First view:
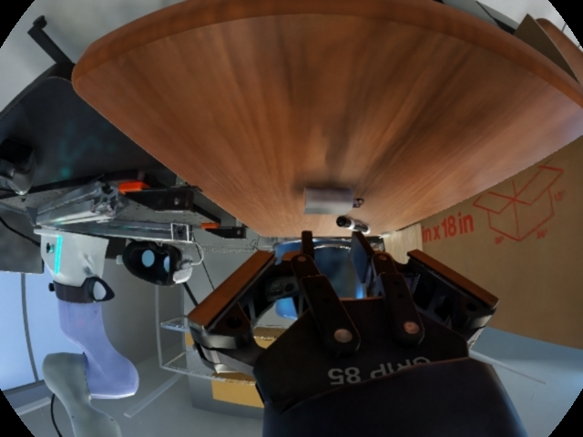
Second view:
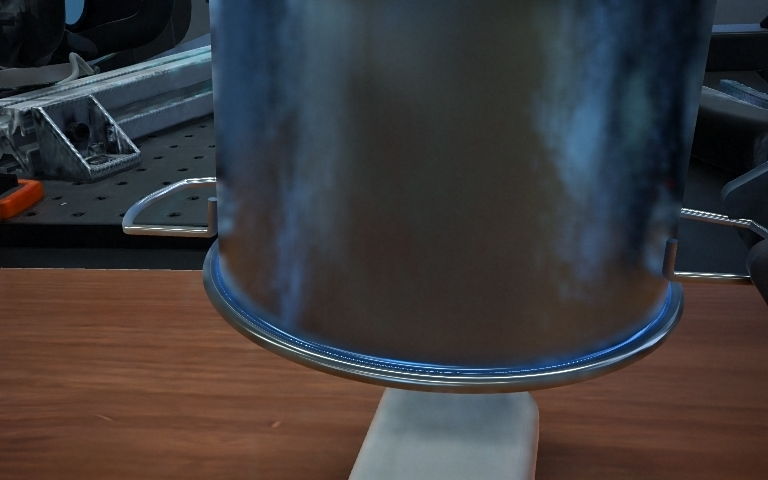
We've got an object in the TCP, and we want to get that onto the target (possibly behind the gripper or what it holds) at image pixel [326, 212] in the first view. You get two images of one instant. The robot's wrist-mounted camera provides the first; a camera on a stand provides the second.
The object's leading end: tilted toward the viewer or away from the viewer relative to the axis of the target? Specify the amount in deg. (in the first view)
Away, 4.8°

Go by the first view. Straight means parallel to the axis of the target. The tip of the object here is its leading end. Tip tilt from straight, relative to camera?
4.8° away from the camera.

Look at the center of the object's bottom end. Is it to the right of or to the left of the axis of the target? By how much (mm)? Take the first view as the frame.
Left, 6.8 mm

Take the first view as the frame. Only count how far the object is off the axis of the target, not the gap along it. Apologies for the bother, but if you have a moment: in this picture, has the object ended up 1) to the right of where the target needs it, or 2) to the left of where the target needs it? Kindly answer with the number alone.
2

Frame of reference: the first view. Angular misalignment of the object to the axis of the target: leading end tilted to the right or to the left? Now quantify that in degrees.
Left, 0.8°
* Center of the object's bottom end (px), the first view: (320, 246)
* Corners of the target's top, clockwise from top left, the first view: (304, 208), (353, 208), (345, 215), (302, 214)
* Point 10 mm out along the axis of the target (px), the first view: (327, 221)
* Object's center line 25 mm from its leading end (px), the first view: (321, 270)
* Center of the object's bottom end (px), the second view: (439, 271)
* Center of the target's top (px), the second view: (443, 430)
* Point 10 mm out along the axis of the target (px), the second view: (442, 390)
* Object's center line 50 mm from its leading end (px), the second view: (453, 31)
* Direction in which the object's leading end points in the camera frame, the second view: [-0.03, 0.92, 0.39]
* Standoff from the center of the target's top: 34.9 mm
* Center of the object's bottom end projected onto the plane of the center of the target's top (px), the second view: (443, 413)
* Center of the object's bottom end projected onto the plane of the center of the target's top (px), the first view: (320, 212)
